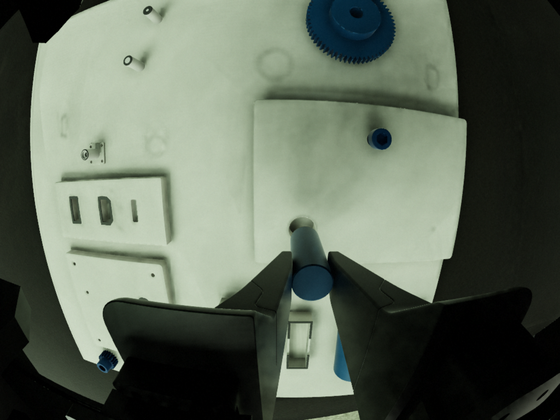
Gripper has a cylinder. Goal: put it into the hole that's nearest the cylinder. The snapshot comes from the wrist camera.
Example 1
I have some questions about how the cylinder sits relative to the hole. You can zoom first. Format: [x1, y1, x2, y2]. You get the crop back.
[250, 200, 370, 320]
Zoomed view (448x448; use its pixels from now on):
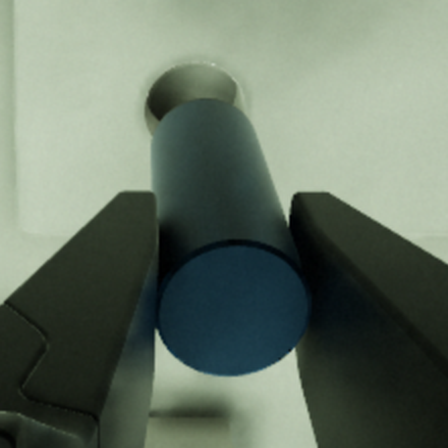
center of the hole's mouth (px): [195, 110]
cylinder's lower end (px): [204, 149]
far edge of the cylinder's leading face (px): [214, 198]
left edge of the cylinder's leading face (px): [151, 159]
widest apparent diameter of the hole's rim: 100 px
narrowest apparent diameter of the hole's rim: 95 px
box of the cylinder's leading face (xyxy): [150, 97, 257, 199]
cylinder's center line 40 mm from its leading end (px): [226, 271]
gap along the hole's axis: 2.5 cm
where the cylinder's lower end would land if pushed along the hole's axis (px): [194, 100]
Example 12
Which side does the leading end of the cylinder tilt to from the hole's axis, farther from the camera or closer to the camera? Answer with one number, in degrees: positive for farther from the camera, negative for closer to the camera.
0
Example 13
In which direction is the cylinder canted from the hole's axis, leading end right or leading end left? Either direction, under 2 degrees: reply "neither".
neither
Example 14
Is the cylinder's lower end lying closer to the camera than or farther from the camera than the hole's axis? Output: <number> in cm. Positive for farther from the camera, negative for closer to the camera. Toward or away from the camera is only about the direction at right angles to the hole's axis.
-0.2
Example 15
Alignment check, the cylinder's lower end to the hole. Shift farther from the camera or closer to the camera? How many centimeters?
farther, 0.2 cm
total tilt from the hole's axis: 0 degrees
